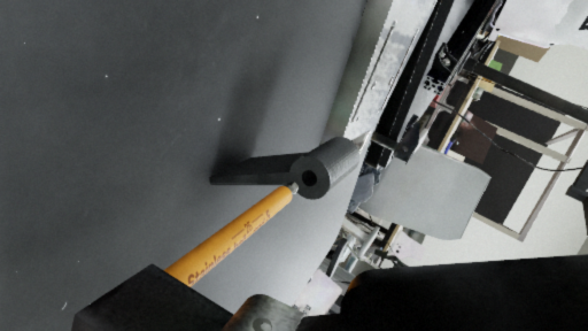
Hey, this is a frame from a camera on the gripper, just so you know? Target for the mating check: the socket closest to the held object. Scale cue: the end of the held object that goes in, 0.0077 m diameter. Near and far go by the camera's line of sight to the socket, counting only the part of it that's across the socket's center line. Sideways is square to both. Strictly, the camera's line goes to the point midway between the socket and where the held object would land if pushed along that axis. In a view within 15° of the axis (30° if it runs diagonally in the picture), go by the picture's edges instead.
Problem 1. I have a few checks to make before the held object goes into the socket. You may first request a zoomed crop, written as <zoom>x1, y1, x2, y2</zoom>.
<zoom>250, 100, 370, 220</zoom>
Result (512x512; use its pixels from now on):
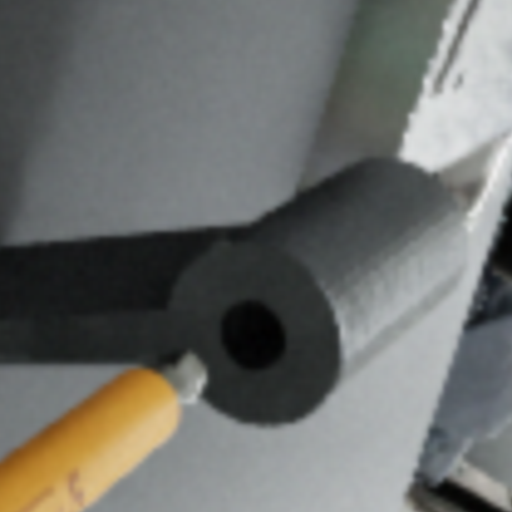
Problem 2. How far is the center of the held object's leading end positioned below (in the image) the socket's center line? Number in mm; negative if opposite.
-1.0
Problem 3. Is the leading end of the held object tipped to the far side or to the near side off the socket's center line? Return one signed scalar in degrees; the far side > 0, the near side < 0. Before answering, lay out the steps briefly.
If it were straight, the held object would be seen about 34° from end-on
It's seen about 27° from end-on
Its back end leans 34 - 27 = 7° to the near side, so its leading end points to the far side
So: 7
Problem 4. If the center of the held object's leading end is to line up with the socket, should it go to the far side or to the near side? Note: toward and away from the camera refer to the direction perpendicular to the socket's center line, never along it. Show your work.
Leading end at (186, 371), socket at (252, 335)
Gap along the axis ≈ 28.3 mm
Pushed straight in, it lands at (297, 293)
Its miss has a component of 61.2 px to the near side
Scale that way ≈ 7.26 px/mm
Offset = 61.2 / 7.26 = 8.4 mm
So: far side
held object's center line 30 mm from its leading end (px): (64, 467)
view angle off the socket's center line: 32°
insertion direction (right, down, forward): [0.46, -0.28, 0.84]
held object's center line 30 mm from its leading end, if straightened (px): (31, 479)
